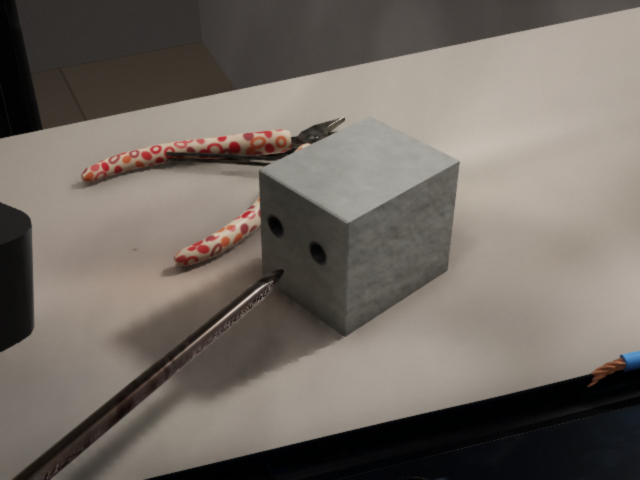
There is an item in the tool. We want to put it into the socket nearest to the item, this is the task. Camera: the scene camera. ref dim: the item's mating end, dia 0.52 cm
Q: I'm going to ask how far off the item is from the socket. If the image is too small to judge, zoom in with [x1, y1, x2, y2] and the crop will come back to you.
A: [220, 200, 360, 340]
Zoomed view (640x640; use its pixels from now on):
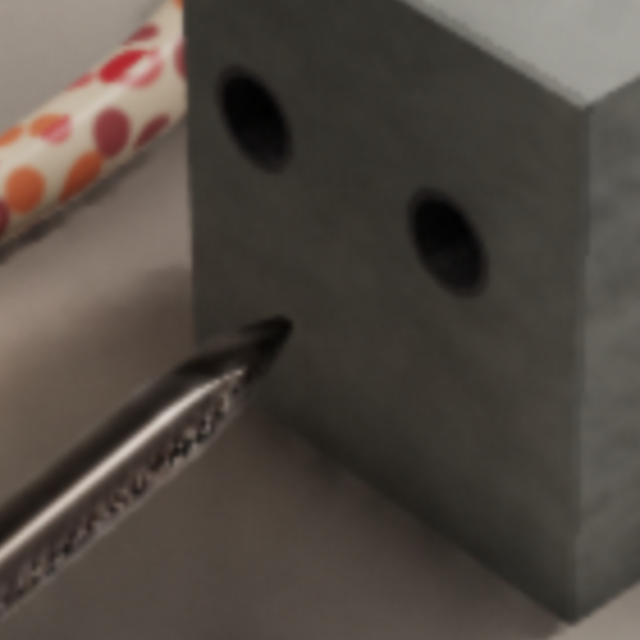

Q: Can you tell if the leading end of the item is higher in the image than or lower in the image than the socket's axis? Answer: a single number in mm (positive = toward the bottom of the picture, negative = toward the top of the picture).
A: -1

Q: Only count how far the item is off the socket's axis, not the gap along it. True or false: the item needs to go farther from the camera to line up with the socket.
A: False

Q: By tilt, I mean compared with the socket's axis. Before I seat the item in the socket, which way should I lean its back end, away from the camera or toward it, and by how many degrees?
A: Away from the camera, by 12 degrees.

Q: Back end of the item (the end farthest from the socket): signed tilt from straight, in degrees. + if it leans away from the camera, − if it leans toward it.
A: -12°

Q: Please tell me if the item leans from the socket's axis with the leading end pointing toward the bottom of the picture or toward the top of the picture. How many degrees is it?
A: 8° up

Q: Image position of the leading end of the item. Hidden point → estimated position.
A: (284, 324)

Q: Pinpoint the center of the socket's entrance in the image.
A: (447, 243)

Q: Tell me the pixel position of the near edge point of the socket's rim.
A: (471, 230)

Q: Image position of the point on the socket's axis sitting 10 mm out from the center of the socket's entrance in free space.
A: (328, 311)

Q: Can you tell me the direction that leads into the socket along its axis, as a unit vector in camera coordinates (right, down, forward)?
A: [0.73, -0.40, 0.56]

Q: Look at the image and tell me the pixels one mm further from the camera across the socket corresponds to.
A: 8.9

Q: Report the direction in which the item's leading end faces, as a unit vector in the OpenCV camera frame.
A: [0.54, -0.45, 0.71]

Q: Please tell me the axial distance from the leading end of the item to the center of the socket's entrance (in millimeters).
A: 13

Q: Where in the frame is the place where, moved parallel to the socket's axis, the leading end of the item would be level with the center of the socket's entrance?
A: (436, 239)
